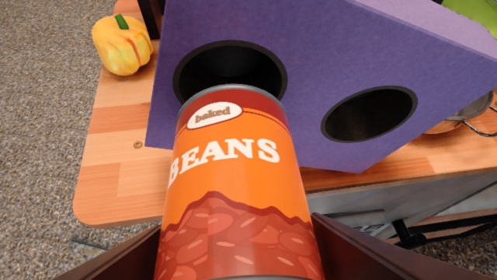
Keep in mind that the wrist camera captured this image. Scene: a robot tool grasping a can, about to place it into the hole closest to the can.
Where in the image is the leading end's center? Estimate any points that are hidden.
[233, 128]
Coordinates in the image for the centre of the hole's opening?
[231, 88]
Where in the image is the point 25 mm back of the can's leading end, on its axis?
[235, 180]
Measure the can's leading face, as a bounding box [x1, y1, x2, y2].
[176, 82, 287, 162]
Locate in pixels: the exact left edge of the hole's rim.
[179, 90]
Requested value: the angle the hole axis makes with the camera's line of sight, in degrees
46
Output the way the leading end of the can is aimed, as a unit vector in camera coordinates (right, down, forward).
[-0.07, -0.74, 0.67]
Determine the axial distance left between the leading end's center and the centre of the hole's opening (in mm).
22.5
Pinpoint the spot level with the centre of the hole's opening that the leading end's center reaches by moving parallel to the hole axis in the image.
[230, 87]
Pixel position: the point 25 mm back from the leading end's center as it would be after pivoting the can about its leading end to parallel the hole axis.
[236, 185]
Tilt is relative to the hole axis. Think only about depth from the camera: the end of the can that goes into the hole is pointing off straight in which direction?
Away from the camera
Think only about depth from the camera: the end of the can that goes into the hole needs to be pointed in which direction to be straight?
Toward the camera
